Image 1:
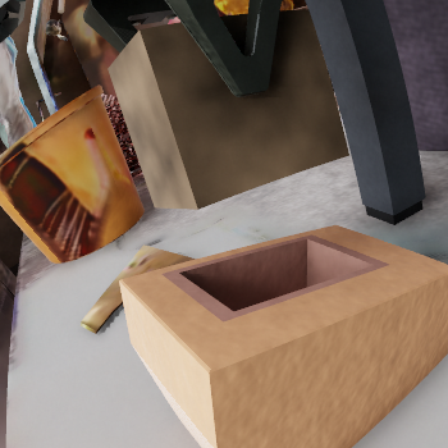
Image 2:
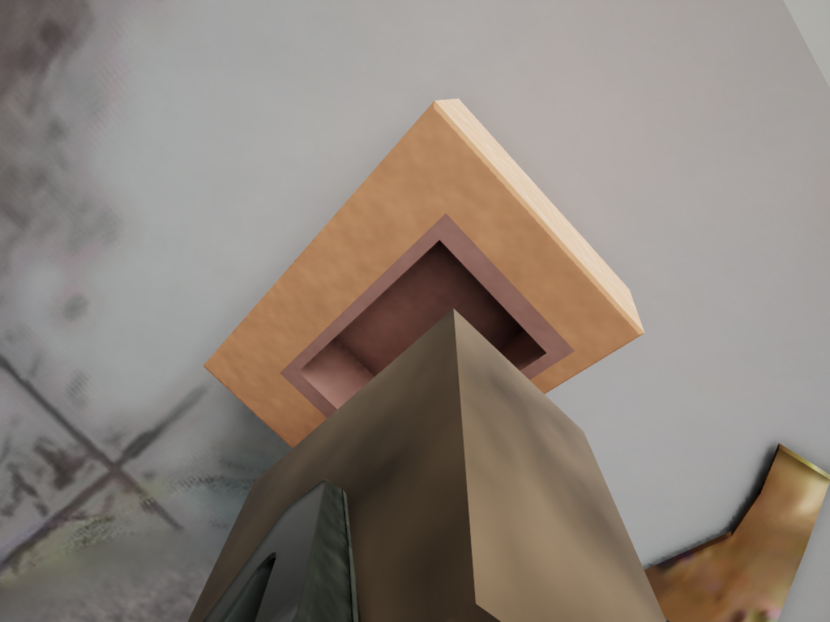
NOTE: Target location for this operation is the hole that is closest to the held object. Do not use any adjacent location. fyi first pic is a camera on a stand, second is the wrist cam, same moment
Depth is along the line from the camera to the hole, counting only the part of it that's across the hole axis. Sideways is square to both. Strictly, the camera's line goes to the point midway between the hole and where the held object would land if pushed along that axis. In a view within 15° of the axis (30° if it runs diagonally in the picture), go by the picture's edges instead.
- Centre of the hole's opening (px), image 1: (278, 268)
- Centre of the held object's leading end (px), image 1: (251, 179)
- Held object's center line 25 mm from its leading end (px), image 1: (235, 127)
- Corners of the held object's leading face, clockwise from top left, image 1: (154, 207), (286, 160), (349, 155), (198, 209)
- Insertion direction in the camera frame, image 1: [0.07, 0.88, 0.47]
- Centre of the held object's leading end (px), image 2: (410, 457)
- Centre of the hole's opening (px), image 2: (410, 363)
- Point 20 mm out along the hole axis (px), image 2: (393, 394)
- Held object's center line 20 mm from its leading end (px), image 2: (406, 516)
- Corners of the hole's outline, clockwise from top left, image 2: (297, 371), (439, 239), (546, 353), (388, 457)
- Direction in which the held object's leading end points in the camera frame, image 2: [0.04, -0.42, 0.91]
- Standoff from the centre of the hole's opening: 42 mm
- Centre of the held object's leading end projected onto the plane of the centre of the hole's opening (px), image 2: (443, 377)
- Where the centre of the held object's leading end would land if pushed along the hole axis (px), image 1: (254, 263)
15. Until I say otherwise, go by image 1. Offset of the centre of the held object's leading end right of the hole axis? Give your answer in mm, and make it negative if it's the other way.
-11
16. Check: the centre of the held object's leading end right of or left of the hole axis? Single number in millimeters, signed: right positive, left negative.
-11
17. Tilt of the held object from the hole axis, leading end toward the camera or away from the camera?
Toward
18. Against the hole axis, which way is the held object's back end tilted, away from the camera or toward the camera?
Away
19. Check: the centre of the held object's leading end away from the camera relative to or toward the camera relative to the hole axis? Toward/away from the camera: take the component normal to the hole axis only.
Away
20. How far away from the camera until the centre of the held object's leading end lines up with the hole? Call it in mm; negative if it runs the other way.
-6
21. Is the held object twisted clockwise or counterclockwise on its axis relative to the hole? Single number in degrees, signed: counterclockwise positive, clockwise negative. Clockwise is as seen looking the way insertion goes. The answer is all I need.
-1
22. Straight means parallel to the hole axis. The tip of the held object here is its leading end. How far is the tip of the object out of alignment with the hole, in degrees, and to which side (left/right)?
13 degrees, right
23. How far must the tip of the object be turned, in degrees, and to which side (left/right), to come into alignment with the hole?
13 degrees, left
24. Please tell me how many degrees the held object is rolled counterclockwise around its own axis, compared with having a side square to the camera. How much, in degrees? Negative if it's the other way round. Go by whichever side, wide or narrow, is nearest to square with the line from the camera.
31
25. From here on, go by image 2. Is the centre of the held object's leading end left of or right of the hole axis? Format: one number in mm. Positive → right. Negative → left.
13
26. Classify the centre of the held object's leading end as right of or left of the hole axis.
Right
